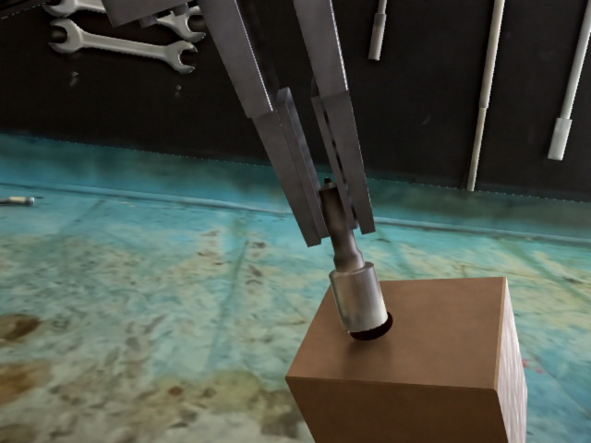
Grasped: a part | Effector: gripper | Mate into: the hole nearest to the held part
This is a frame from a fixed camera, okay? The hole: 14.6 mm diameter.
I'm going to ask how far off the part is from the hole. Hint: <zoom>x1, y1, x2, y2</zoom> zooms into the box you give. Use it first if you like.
<zoom>210, 173, 480, 443</zoom>
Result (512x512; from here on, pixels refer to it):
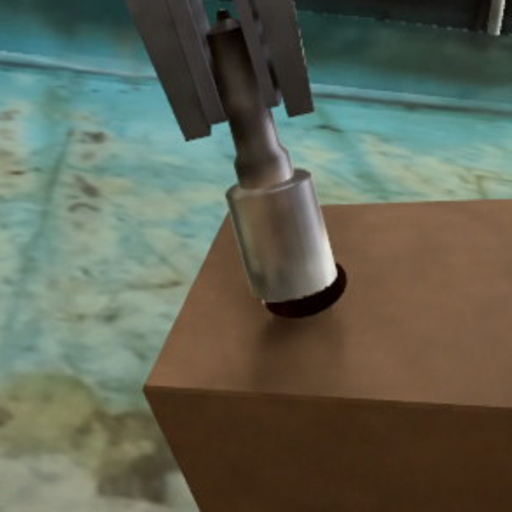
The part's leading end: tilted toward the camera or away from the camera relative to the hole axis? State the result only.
Toward
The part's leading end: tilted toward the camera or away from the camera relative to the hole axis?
Toward
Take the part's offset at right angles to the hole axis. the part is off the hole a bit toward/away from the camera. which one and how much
toward, 5.9 mm
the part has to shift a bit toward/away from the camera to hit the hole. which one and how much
away, 5.9 mm
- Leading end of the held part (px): (294, 284)
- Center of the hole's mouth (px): (303, 286)
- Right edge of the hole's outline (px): (345, 272)
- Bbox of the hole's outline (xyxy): [261, 257, 347, 318]
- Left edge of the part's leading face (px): (252, 295)
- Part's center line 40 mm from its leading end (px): (230, 41)
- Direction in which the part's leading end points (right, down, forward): [0.26, 0.96, 0.12]
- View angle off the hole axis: 50°
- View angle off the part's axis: 71°
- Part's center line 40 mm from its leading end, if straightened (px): (218, 71)
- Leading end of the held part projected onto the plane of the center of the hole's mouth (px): (304, 311)
